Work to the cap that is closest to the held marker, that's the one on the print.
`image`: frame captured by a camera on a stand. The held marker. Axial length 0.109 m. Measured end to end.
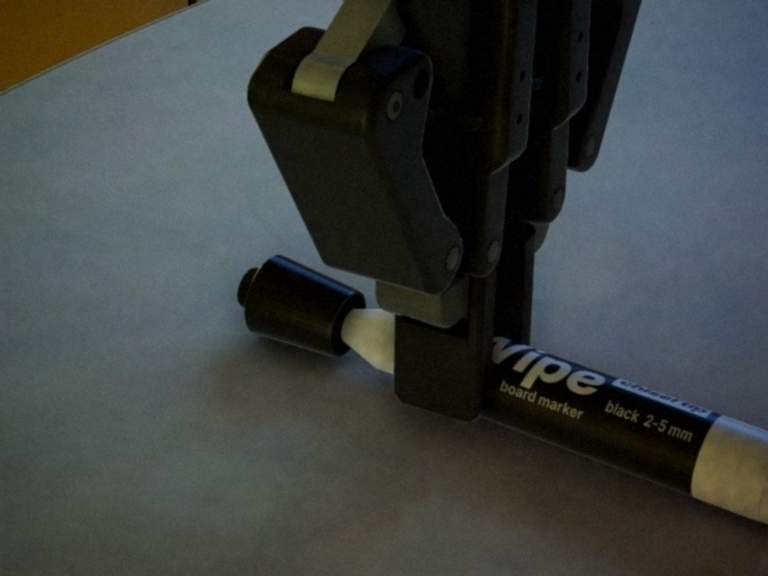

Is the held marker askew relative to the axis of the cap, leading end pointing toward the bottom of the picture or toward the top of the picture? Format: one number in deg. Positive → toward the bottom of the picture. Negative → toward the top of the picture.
1
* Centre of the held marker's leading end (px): (350, 325)
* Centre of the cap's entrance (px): (348, 324)
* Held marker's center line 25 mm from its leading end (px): (444, 359)
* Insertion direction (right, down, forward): [-0.86, -0.31, 0.41]
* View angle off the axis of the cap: 65°
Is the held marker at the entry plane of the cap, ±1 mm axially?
Yes
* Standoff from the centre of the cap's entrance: 0 mm
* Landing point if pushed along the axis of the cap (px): (349, 324)
